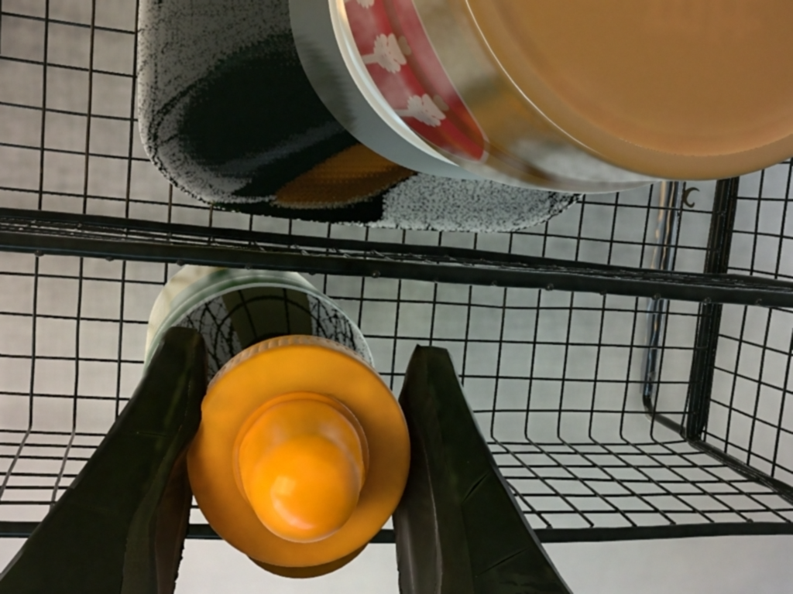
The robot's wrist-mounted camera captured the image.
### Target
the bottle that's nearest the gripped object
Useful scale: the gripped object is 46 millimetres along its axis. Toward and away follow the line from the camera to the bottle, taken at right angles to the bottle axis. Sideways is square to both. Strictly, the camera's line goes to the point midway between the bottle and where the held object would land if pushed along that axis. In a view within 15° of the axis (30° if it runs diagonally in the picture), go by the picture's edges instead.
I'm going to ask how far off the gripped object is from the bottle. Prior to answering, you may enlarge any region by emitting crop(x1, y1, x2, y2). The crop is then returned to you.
crop(40, 144, 490, 594)
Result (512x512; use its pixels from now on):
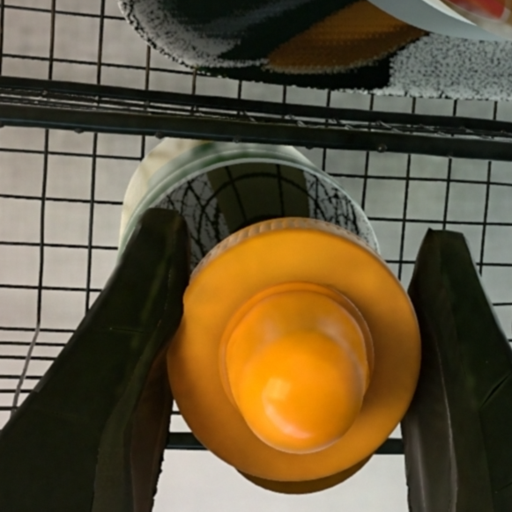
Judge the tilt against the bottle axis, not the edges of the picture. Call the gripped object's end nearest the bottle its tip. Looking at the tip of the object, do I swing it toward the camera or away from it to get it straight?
Toward
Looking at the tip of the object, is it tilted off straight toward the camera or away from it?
Away
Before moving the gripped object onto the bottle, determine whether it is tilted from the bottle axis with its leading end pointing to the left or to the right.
right
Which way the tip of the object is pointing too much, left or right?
It points too much to the right.
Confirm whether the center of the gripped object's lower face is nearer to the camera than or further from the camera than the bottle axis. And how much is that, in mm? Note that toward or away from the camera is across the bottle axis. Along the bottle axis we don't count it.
13.4 mm nearer
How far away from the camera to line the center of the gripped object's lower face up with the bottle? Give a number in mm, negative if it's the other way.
13.4
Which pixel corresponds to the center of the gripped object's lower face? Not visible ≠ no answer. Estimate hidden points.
[293, 334]
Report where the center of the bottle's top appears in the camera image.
[305, 411]
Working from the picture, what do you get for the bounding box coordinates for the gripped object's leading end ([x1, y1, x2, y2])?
[173, 217, 408, 450]
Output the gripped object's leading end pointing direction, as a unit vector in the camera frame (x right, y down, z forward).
[-0.14, 0.02, 0.99]
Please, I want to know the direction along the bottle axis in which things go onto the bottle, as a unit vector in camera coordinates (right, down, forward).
[-0.25, -0.16, 0.96]
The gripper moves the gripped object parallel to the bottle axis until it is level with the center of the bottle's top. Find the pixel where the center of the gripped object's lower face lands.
[287, 322]
